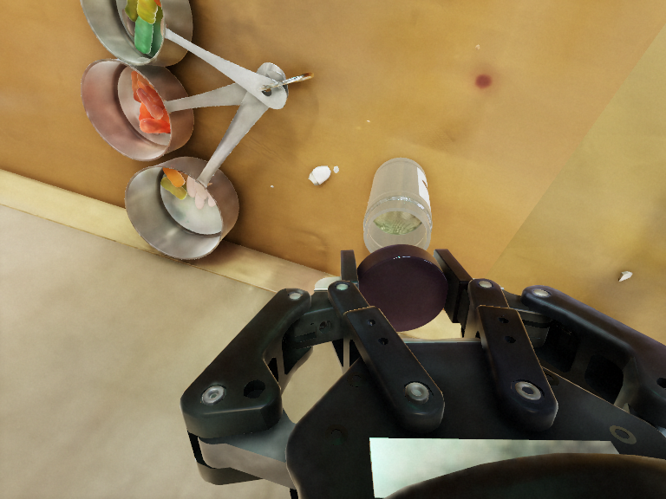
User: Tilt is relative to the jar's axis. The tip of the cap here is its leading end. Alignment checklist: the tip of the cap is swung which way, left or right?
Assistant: left
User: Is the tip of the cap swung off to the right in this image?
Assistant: No.
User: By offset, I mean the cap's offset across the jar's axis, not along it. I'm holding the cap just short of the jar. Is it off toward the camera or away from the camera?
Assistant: It's off away from the camera.
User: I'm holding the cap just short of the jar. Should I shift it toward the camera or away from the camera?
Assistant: I should shift it toward the camera.
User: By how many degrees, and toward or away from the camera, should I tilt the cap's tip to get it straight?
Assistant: 5 degrees, toward the camera.
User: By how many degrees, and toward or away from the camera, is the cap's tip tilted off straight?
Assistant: 5 degrees, away from the camera.
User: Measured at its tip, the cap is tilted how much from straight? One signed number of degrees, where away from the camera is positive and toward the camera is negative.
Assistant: +5°
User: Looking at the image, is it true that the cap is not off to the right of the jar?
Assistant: No
